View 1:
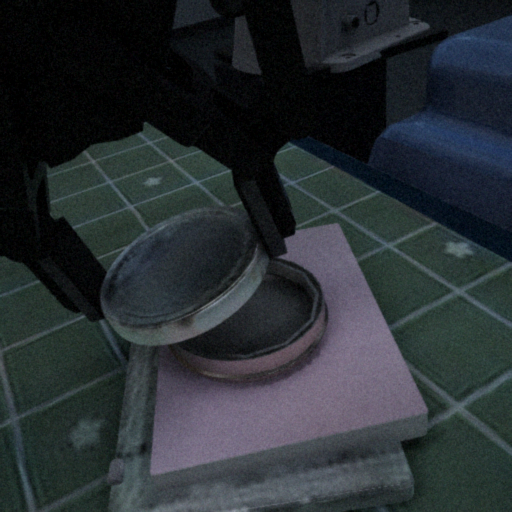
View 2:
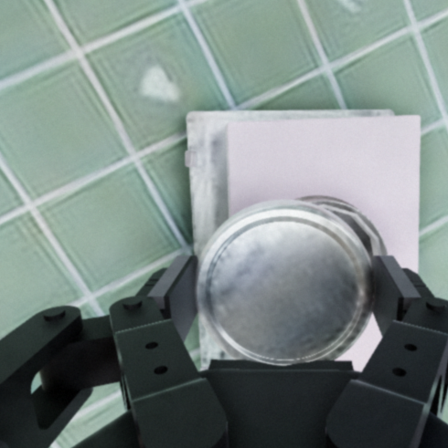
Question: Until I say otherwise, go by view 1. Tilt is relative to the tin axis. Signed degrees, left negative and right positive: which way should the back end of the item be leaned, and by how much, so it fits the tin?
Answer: +14°

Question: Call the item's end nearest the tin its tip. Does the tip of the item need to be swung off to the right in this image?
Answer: No.

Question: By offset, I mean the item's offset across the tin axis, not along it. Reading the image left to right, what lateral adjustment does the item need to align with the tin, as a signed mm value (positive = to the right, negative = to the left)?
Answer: +19.0 mm

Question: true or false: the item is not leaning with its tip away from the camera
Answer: false

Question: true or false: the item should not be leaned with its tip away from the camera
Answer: true

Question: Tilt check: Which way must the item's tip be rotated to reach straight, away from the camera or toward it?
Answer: The tip must be rotated 2° toward the camera.
